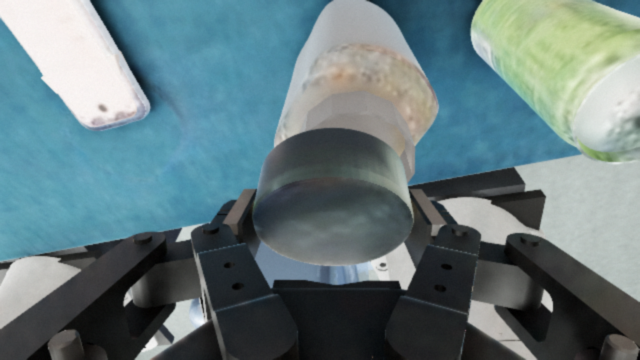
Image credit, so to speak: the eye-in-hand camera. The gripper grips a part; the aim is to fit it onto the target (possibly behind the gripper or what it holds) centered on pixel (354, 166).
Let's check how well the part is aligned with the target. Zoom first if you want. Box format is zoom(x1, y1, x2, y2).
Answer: zoom(140, 40, 460, 360)
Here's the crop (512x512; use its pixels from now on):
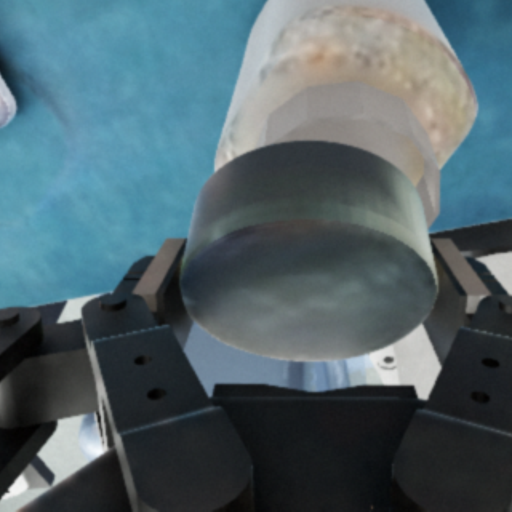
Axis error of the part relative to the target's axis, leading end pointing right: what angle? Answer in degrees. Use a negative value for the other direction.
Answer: 0
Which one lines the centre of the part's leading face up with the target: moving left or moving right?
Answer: Right
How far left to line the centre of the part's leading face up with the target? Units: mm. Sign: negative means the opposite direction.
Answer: -10.0
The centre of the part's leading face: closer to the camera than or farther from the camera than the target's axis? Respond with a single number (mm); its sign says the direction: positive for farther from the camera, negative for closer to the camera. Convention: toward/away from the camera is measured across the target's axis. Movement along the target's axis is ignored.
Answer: -0.7
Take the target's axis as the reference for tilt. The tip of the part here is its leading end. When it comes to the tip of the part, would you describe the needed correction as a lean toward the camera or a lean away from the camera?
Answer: Away
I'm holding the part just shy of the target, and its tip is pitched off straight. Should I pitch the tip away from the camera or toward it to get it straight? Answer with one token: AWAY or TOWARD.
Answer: AWAY
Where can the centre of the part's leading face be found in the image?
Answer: (307, 226)
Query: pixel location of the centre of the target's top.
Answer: (343, 202)
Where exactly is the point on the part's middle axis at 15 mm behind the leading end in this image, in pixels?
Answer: (308, 272)
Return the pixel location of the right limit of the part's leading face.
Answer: (423, 222)
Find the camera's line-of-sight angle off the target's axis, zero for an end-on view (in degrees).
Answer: 35
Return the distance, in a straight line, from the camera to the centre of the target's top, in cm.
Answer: 16.3 cm
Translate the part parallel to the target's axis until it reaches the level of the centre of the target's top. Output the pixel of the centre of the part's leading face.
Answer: (308, 201)
